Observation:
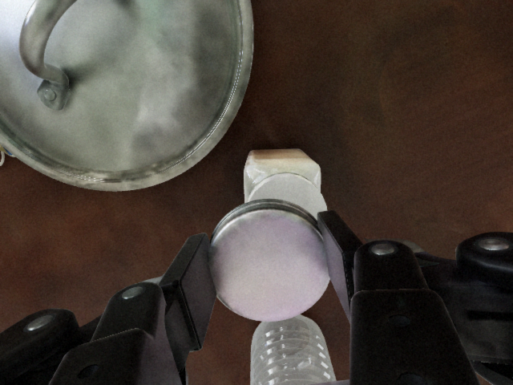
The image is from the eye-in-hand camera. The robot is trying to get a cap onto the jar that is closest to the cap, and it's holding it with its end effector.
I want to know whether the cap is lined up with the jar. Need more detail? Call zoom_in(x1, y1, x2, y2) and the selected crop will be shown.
zoom_in(150, 130, 400, 380)
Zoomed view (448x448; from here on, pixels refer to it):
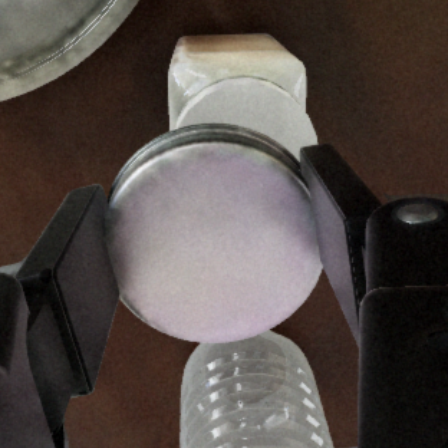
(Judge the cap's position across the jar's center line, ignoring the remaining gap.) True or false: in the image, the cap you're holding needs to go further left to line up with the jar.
False
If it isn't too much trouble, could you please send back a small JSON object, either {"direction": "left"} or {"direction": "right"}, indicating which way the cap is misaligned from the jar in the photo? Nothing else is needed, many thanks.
{"direction": "left"}
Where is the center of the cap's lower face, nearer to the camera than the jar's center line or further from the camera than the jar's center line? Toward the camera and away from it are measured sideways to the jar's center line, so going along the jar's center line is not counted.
Further
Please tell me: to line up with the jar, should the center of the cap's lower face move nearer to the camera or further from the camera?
Nearer
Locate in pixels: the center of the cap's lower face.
[212, 224]
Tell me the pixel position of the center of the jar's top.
[245, 155]
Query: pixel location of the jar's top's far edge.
[255, 222]
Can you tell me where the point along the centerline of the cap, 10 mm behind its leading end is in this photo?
[213, 248]
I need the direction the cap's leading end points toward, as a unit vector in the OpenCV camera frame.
[0.02, -0.26, 0.96]
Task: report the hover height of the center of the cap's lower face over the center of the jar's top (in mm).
32.8
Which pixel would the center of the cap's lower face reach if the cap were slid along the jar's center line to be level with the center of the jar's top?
[208, 169]
